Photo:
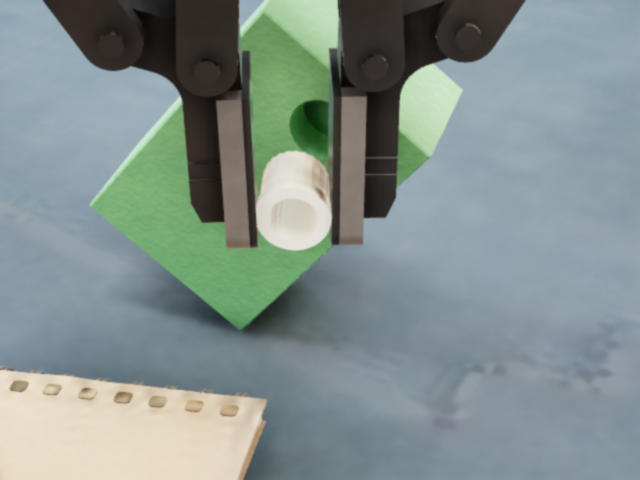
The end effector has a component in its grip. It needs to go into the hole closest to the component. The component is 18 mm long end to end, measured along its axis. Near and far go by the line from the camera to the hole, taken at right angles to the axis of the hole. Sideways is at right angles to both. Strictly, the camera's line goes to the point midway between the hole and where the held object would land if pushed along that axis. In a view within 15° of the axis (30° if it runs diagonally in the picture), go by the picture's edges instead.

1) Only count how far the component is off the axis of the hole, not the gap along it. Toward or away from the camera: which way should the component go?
Away from the camera

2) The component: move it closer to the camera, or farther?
Farther

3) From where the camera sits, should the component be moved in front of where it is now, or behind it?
behind

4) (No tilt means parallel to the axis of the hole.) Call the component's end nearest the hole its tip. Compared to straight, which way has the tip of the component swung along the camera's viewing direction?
Away from the camera

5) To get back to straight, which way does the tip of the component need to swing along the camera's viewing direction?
Toward the camera

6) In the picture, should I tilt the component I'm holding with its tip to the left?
No

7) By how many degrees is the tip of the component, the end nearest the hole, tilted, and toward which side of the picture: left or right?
14° to the left
